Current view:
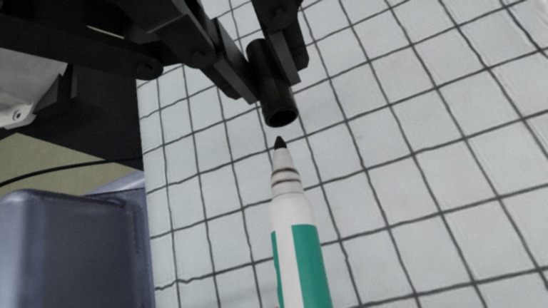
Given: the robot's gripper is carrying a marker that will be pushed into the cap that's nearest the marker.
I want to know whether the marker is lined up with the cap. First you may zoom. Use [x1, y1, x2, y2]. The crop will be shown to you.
[200, 80, 340, 220]
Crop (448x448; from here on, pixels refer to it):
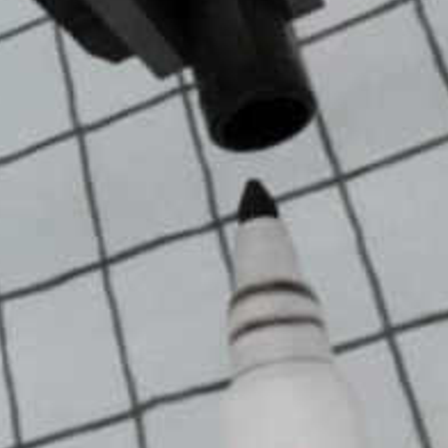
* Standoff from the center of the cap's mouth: 10 mm
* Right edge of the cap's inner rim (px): (307, 108)

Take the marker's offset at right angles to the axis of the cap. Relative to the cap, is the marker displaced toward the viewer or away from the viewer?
Toward the viewer

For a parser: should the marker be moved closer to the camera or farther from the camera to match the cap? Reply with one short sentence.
It should be moved farther from the camera.
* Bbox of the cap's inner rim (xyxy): [220, 96, 307, 148]
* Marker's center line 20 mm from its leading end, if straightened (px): (297, 318)

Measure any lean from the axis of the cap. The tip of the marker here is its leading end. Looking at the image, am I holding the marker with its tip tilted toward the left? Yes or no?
No

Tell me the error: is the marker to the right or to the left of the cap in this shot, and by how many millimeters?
To the left, 4 millimeters
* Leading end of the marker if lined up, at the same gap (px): (285, 183)
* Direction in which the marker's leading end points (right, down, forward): [-0.12, -0.84, 0.53]
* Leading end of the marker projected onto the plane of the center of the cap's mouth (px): (232, 120)

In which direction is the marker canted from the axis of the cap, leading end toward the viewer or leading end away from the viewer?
Away

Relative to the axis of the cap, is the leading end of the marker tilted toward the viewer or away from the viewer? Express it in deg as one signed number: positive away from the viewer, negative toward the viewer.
10
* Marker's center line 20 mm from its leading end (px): (274, 314)
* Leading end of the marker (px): (252, 181)
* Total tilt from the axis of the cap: 12°
